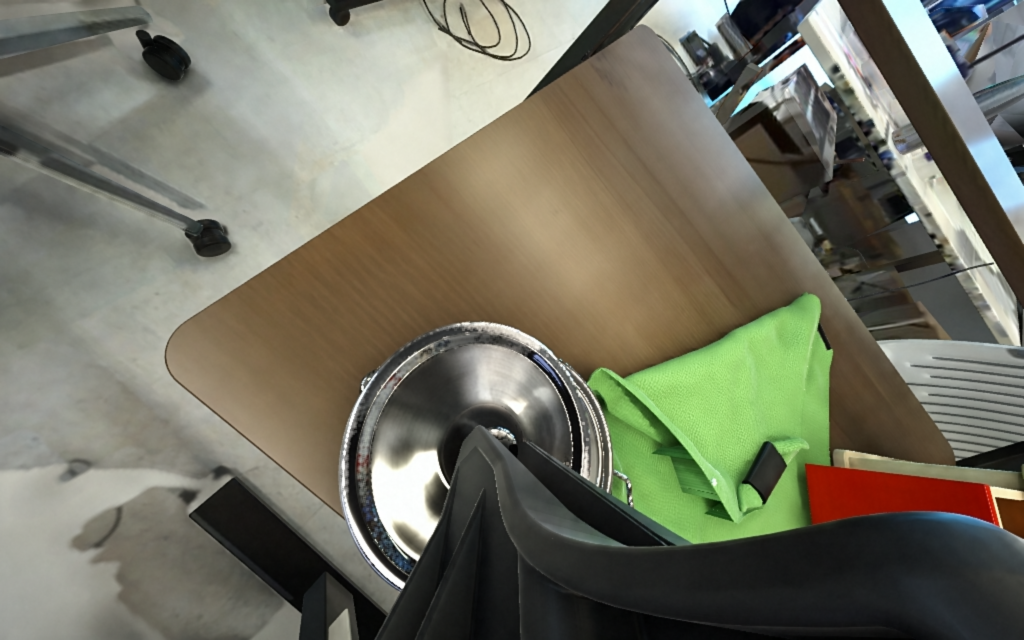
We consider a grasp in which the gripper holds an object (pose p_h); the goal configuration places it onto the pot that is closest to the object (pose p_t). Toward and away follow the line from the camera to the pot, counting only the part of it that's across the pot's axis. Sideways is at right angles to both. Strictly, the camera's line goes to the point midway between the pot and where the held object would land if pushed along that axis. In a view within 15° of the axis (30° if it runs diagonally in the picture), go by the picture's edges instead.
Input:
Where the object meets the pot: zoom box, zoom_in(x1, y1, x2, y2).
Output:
zoom_in(190, 10, 820, 640)
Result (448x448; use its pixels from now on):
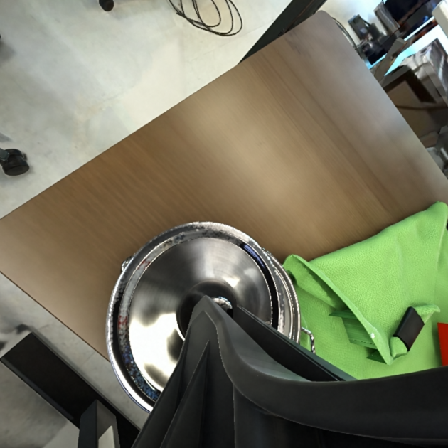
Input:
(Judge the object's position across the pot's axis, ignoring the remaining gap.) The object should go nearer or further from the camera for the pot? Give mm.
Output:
Further, 23.7 mm.
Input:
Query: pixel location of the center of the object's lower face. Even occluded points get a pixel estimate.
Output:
(208, 312)
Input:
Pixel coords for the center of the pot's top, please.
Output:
(237, 321)
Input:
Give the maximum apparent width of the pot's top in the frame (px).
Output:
181
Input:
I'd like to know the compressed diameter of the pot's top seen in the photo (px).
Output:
148
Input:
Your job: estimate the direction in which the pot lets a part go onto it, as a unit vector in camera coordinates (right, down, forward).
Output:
[-0.45, 0.22, 0.87]
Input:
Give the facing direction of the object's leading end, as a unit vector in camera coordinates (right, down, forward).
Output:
[-0.44, 0.21, 0.87]
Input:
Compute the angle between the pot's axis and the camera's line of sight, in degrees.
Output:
29
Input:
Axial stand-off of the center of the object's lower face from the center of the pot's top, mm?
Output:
10.2 mm
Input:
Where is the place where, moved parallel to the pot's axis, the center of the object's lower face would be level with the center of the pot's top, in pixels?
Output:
(201, 310)
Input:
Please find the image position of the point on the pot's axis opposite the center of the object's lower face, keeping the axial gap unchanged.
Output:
(245, 323)
